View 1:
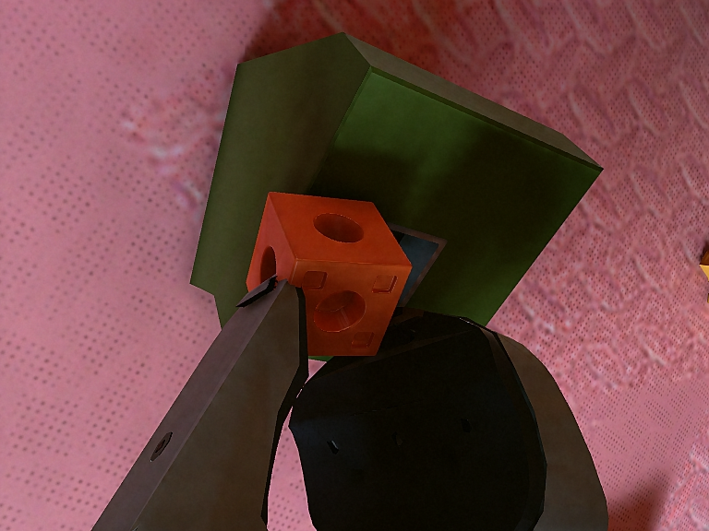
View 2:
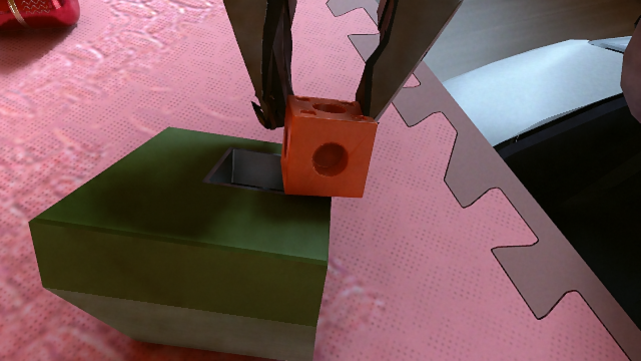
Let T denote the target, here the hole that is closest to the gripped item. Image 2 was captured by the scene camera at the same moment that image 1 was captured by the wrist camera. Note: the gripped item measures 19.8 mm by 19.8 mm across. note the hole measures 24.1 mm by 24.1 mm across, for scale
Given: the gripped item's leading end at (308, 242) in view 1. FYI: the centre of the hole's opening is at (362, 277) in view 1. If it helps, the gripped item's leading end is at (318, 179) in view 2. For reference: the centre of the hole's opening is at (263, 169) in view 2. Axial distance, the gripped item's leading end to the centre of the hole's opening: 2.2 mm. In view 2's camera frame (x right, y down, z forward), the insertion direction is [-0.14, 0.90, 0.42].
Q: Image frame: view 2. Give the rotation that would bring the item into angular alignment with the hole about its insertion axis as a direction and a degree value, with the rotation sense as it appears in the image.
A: clockwise 11 deg
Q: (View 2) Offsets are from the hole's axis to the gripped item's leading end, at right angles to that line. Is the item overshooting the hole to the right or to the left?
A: right
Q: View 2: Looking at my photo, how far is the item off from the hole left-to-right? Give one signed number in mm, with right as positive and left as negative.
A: +15.5 mm
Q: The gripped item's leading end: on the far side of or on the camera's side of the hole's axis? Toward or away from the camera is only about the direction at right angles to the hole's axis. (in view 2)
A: Camera's side
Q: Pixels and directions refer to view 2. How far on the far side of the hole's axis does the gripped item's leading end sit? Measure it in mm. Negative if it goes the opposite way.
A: -7.1
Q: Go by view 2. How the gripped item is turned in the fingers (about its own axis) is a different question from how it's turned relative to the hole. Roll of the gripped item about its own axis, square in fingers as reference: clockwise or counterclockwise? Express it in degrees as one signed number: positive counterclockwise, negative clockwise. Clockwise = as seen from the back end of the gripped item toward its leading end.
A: +11
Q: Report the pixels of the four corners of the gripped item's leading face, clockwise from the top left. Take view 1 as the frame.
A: (268, 190), (373, 201), (343, 286), (245, 282)
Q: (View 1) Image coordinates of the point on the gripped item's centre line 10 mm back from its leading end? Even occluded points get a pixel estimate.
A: (323, 275)
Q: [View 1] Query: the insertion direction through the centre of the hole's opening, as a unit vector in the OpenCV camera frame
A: [-0.30, -0.60, 0.74]
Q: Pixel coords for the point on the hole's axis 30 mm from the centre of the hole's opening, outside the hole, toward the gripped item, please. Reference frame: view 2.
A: (272, 61)
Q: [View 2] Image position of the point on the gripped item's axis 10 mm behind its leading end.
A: (324, 144)
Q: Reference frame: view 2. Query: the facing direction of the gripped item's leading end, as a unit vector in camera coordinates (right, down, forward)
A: [-0.13, 0.89, 0.43]
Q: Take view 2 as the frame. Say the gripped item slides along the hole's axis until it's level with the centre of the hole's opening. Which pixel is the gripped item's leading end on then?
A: (317, 186)
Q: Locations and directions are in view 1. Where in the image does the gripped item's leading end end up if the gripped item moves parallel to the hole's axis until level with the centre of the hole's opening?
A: (305, 235)
